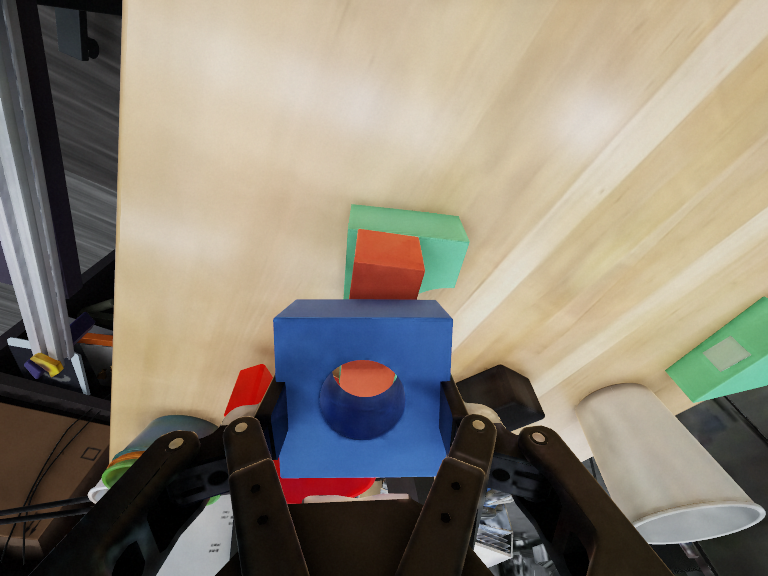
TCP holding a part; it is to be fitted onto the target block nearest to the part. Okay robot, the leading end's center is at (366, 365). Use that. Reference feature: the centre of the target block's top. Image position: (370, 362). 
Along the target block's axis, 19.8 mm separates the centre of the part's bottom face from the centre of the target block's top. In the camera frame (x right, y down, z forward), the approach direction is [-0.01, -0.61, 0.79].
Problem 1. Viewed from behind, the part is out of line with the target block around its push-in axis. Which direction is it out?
Counterclockwise
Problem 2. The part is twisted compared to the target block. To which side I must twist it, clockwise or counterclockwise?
Clockwise
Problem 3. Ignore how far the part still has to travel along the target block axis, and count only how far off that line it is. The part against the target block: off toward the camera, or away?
toward the camera
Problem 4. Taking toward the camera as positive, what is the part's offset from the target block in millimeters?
22 mm
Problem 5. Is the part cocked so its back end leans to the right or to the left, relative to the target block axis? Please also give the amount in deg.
0 deg
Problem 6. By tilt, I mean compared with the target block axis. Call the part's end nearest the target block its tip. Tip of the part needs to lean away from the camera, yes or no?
No
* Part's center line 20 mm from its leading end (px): (365, 382)
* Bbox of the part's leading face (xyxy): [295, 298, 436, 428]
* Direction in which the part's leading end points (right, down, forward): [-0.03, -0.17, 0.98]
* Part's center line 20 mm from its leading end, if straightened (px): (364, 397)
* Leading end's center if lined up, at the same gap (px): (370, 389)
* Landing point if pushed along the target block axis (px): (367, 339)
